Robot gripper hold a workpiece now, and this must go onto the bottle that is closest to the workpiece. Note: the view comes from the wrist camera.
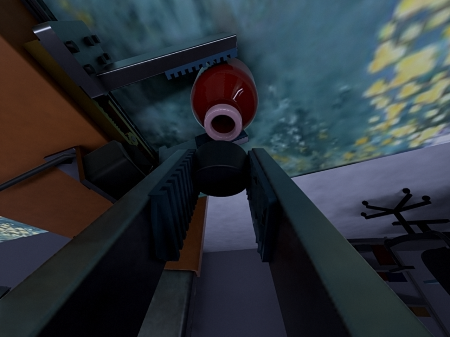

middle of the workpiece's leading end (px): [220, 160]
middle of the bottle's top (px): [222, 127]
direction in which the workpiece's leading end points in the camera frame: [0.01, -0.78, 0.63]
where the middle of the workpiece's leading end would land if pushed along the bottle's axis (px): [222, 133]
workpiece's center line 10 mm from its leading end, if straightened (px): [219, 176]
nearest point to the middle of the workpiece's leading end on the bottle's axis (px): [221, 154]
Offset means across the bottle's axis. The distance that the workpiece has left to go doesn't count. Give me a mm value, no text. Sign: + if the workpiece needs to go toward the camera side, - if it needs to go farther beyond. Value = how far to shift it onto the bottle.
4.1
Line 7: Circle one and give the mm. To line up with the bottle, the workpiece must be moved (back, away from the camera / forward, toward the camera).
Forward, toward the camera, 4.1 mm
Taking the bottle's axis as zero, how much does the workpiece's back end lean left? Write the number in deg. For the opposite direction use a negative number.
-1
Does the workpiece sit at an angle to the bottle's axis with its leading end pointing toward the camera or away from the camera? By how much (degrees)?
toward, 2 degrees
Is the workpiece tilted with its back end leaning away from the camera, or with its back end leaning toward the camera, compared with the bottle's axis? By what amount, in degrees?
away, 2 degrees
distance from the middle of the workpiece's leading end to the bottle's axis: 4.1 mm
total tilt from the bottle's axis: 2 degrees
